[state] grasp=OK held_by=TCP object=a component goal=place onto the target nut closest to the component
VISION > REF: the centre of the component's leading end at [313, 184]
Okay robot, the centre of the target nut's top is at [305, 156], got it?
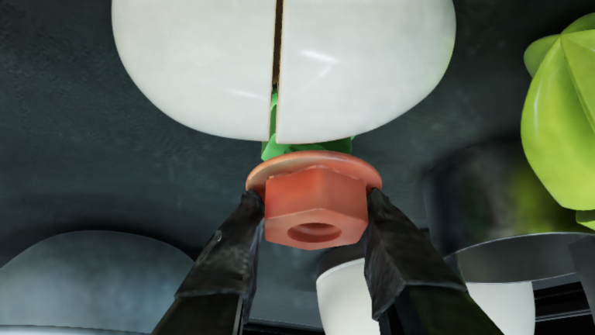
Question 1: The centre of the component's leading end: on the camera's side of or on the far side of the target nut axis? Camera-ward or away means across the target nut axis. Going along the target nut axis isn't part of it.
camera's side
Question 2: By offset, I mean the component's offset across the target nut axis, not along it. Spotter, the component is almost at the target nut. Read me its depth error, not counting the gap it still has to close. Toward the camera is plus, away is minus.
+7.8 mm
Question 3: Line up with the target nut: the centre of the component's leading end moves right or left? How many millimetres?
2.1 mm left
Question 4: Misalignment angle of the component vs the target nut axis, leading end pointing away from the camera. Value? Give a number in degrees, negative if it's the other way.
-0.5
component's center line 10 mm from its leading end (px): [314, 221]
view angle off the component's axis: 62.1 degrees
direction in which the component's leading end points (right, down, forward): [0.00, -0.86, 0.51]
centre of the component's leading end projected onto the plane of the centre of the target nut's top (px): [312, 140]
